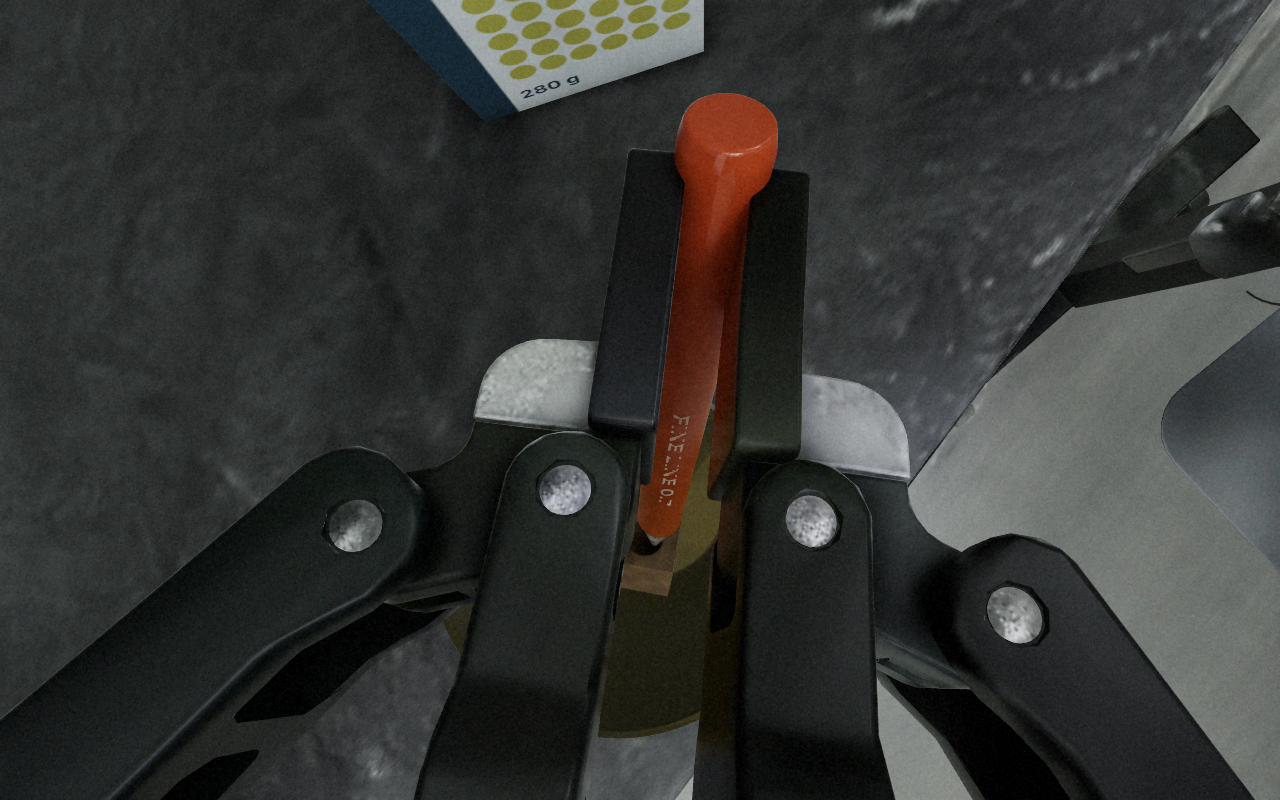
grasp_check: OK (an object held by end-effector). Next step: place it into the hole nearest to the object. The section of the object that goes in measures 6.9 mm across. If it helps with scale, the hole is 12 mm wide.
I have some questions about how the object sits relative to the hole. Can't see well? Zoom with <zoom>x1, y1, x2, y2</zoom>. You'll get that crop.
<zoom>600, 480, 720, 600</zoom>
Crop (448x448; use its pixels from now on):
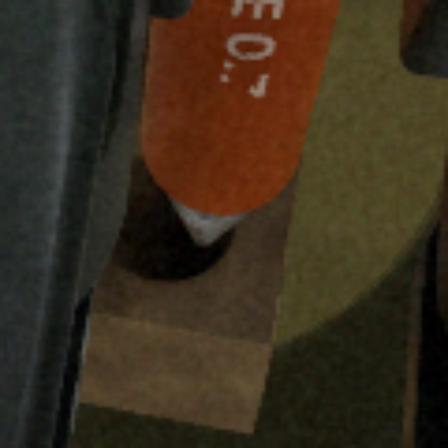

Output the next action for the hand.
Tilt the object's rear end 5° further from the camera, pivoting on its leading end. Move the object 3.4 mm to the left and 2.2 mm further from the camera. Then slide it straight in.
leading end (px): [203, 237]
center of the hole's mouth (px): [165, 213]
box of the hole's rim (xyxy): [92, 146, 237, 281]
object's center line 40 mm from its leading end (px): [237, 46]
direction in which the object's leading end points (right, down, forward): [-0.04, 0.51, 0.86]
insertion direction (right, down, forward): [-0.05, 0.58, 0.81]
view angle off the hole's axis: 24°
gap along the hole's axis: 1.1 mm
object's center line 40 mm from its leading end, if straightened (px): [240, 1]
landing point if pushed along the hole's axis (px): [202, 243]
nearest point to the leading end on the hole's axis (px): [165, 207]
